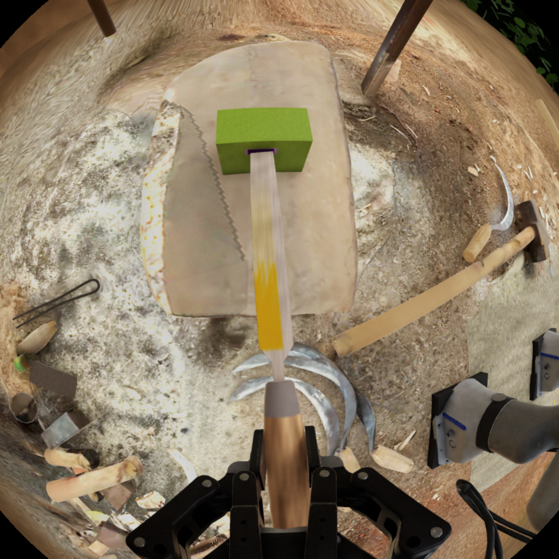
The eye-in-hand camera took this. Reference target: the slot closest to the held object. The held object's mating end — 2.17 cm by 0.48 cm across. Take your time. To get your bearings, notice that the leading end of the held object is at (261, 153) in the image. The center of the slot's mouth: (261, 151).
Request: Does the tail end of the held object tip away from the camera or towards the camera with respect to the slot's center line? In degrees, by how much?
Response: Towards, 14 degrees
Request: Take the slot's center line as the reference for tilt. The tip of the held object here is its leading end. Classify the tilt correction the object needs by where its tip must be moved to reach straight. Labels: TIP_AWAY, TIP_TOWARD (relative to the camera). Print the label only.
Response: TIP_TOWARD
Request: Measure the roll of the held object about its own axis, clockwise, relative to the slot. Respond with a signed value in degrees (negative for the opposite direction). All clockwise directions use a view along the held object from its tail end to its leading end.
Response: -5
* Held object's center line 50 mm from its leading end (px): (264, 194)
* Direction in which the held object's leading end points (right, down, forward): [-0.08, -0.94, 0.33]
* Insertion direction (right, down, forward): [-0.08, -0.99, 0.10]
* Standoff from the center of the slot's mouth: 5.5 mm
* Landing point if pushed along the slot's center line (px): (261, 149)
